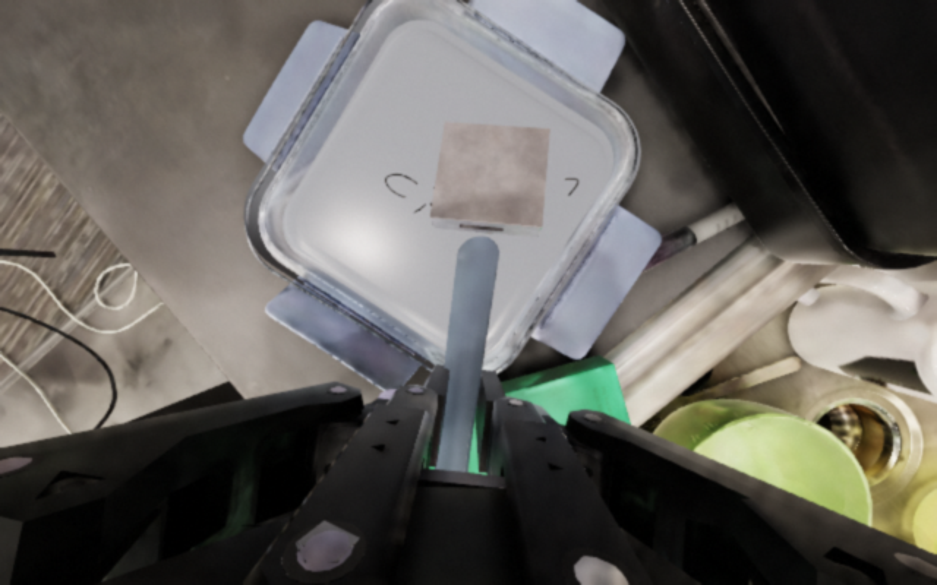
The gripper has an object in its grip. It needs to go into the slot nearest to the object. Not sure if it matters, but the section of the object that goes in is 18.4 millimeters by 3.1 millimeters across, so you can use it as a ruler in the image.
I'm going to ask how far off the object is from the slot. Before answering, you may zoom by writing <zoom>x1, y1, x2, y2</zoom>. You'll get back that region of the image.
<zoom>360, 160, 580, 380</zoom>
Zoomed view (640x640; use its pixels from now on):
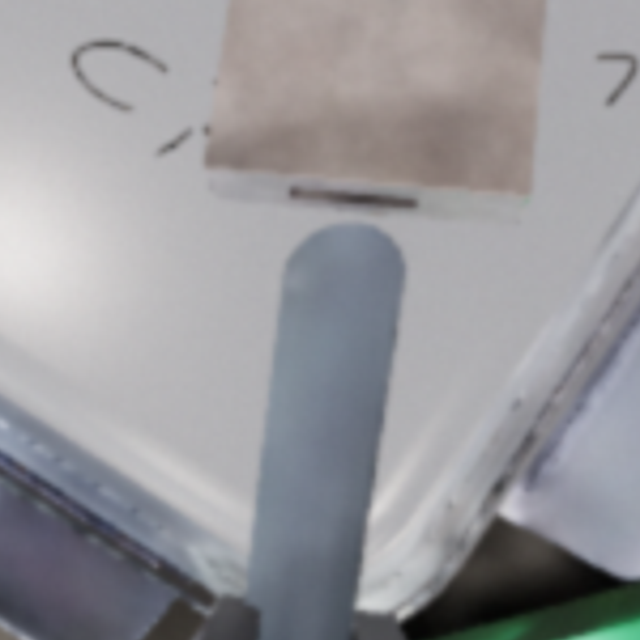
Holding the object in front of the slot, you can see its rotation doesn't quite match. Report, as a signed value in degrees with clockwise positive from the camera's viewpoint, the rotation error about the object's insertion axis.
-15 degrees
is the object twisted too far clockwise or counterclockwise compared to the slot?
counterclockwise
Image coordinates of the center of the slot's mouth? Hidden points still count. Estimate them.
[352, 198]
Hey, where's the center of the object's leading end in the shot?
[349, 225]
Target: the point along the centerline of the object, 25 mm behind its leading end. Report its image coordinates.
[331, 382]
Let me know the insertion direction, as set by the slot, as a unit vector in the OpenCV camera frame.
[0.12, -0.97, 0.21]
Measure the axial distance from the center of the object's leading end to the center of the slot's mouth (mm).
4.2
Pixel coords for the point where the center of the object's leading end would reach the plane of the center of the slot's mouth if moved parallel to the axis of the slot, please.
[352, 199]
